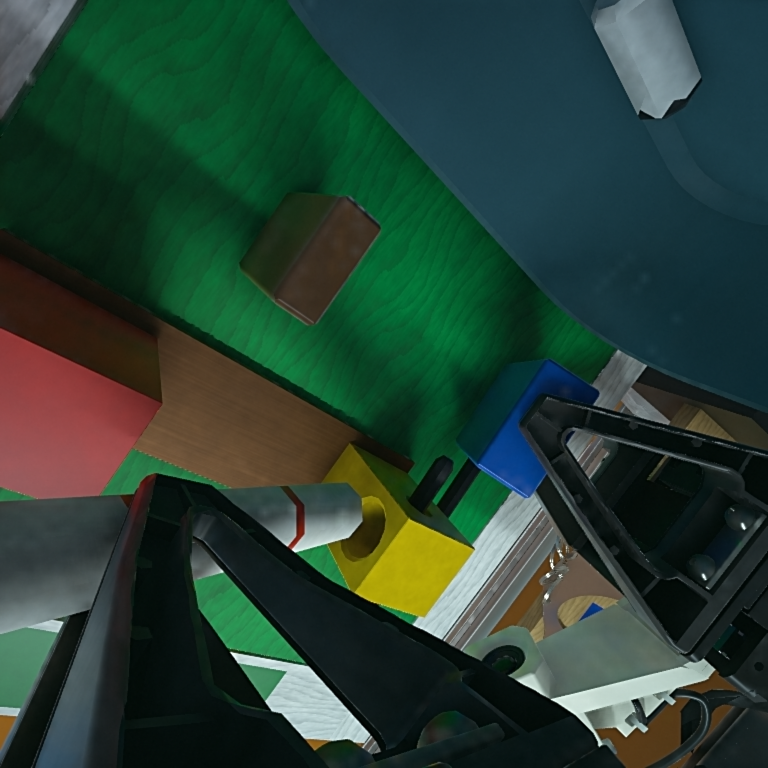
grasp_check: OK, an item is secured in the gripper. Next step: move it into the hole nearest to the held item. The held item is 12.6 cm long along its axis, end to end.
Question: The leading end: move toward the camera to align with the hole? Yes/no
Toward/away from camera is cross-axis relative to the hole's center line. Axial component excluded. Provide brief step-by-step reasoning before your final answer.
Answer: Leading end at [341, 509], hole at [362, 527]
Gap along the axis ≈ 11.0 mm
Pushed straight in, it lands at [364, 519]
Its miss has a component of 1.6 px away from the camera
Scale that way ≈ 1.76 px/mm
Offset = 1.6 / 1.76 = 0.9 mm
Answer: Yes
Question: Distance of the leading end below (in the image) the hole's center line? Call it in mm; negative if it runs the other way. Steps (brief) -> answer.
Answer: Leading end at [341, 509], hole at [362, 527]
Gap along the axis ≈ 11.0 mm
Pushed straight in, it lands at [364, 519]
Its miss has a component of 8.7 px up in the image
Scale that way ≈ 2.93 px/mm
Offset = 8.7 / 2.93 = 3.0 mm
Answer: -3.0
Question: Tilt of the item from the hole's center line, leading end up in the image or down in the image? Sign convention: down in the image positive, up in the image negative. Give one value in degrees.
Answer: -15
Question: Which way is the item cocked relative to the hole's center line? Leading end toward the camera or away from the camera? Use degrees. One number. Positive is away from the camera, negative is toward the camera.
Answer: +29
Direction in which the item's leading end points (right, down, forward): [0.40, 0.16, 0.90]
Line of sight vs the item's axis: 29°
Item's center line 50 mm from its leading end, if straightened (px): [210, 454]
